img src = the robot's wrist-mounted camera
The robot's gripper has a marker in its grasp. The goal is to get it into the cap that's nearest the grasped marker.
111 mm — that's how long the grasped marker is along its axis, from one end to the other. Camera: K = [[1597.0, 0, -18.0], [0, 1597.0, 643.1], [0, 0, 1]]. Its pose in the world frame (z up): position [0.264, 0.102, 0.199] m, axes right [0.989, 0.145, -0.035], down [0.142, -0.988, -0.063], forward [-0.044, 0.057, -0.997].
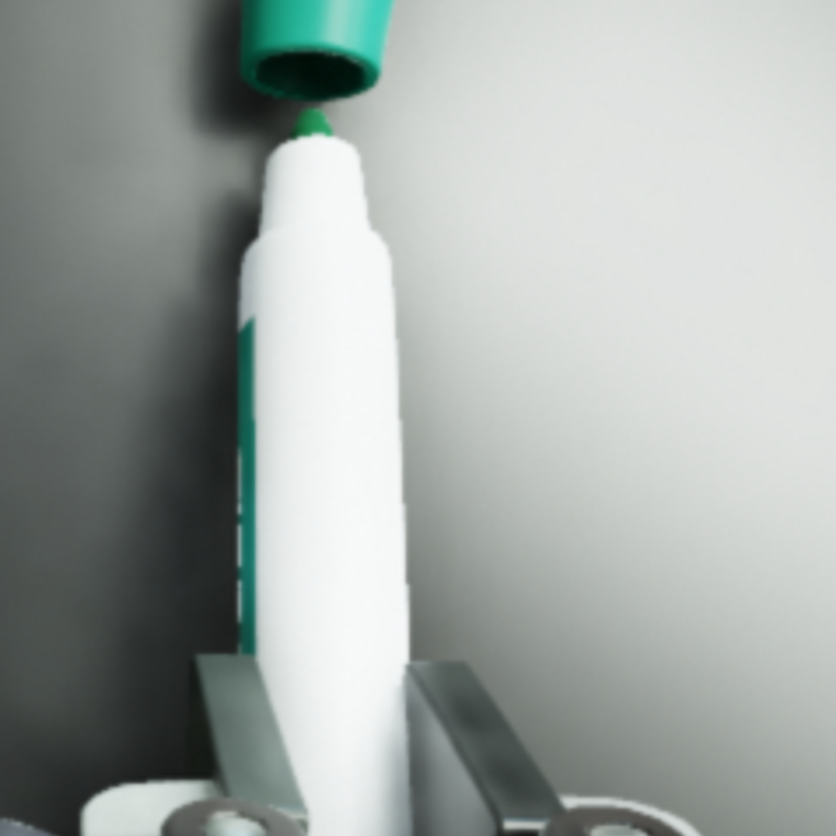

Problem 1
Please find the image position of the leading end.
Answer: (311, 115)
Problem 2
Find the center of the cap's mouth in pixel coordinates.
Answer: (309, 75)
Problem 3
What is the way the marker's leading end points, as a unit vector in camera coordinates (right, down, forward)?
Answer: [0.05, -0.94, 0.34]
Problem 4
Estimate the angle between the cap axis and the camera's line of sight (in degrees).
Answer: 67
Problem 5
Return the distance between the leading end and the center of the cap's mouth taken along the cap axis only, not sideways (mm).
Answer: 3
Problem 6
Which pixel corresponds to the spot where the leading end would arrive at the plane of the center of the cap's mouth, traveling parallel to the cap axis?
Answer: (314, 93)
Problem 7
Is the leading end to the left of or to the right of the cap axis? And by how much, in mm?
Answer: 1 mm right
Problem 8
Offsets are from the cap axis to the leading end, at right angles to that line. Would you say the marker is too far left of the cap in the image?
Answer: No
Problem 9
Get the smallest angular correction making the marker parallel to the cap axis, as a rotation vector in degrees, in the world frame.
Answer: [17, 0, -6]
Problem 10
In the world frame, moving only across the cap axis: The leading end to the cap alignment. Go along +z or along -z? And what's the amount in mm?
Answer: 5 mm +z
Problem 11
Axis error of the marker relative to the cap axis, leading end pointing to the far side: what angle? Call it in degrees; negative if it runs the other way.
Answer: 17
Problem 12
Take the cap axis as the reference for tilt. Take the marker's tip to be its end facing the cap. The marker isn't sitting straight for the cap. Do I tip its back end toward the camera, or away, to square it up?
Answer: Away
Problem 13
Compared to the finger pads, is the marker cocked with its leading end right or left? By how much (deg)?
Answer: 1° right
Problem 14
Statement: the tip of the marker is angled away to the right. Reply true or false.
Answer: false
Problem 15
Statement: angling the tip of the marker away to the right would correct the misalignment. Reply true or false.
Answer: true
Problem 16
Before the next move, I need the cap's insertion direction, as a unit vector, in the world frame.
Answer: [0.00, 1.00, 0.01]
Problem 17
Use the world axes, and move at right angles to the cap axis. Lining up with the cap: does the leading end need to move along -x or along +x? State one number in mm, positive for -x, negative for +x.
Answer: 1
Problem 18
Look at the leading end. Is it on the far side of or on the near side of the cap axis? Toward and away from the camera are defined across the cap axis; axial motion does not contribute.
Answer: far side
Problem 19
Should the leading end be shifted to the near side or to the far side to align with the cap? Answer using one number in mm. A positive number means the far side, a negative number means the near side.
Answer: -5
